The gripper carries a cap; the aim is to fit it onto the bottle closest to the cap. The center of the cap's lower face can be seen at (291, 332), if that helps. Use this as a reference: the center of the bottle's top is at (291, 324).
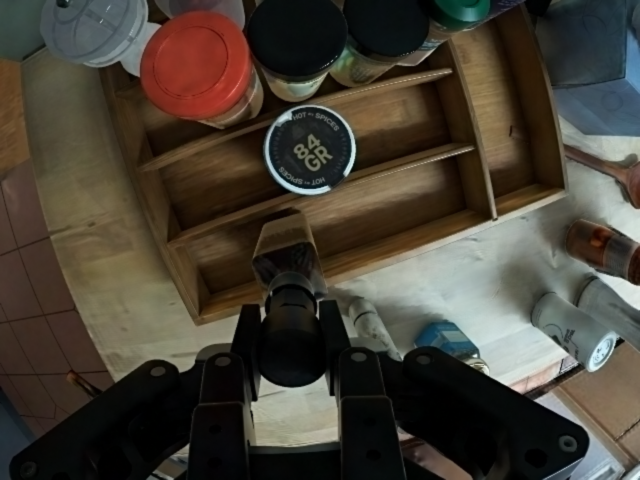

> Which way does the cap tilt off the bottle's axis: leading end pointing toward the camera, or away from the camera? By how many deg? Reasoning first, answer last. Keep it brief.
If it were straight, the cap would be seen about 32° from end-on
It's seen about 32° from end-on
Its tail end leans 32 - 32 = 0°
Final answer: 0°
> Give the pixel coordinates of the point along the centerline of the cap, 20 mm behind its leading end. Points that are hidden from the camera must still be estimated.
(291, 361)
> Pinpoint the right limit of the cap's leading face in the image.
(322, 331)
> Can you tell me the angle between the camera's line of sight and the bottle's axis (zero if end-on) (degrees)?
30°
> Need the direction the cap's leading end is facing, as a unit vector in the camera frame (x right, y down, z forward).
[-0.09, -0.27, 0.96]
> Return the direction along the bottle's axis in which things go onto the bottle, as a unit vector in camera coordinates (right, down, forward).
[-0.09, -0.27, 0.96]
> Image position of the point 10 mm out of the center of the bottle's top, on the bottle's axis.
(291, 336)
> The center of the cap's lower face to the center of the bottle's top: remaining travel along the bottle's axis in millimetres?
9.7 mm
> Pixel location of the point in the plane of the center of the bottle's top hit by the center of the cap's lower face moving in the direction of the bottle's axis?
(290, 321)
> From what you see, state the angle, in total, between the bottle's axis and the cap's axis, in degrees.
0°
